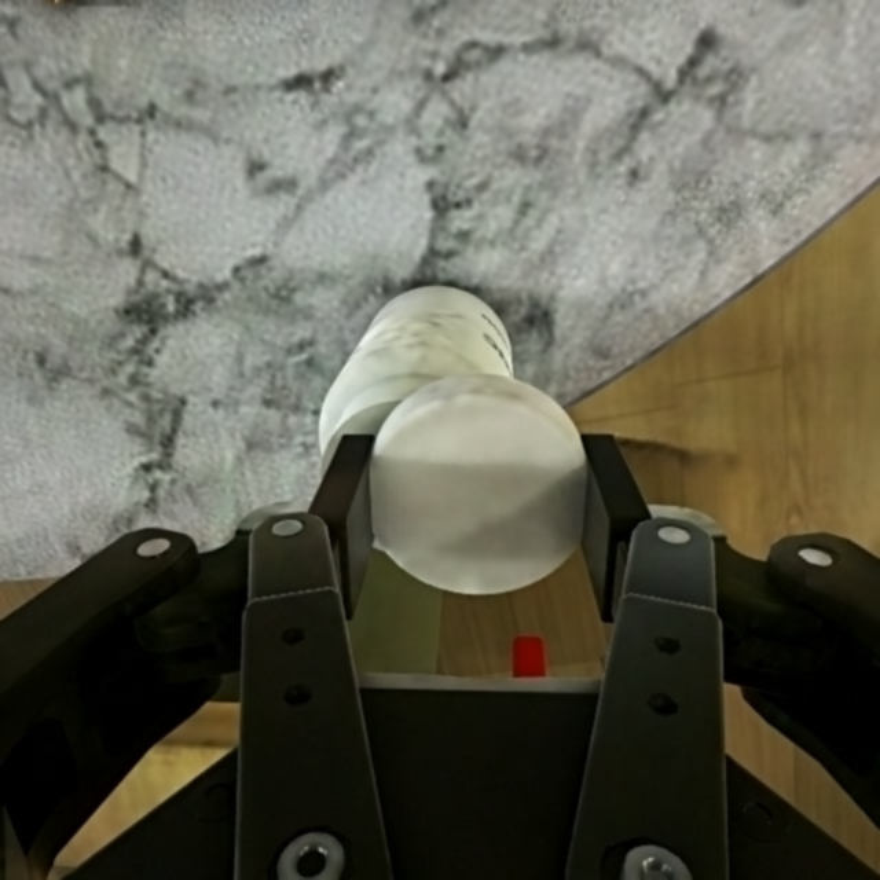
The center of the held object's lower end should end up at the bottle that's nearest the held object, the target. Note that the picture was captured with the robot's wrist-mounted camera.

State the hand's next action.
Shift the held object 15.3 mm to the left and 7.1 mm away from the viewer. Then push it straight on.
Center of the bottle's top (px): (407, 482)
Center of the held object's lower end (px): (477, 474)
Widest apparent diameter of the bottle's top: 176 px
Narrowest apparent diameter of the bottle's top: 153 px
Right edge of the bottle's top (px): (496, 495)
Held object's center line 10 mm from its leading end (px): (477, 496)
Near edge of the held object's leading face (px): (494, 373)
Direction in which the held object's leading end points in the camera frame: [0.06, -0.42, 0.91]
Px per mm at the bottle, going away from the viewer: 3.8
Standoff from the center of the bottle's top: 4.6 mm
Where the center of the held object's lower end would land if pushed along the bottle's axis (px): (478, 464)
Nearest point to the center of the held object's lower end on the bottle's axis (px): (405, 492)
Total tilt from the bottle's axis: 0°
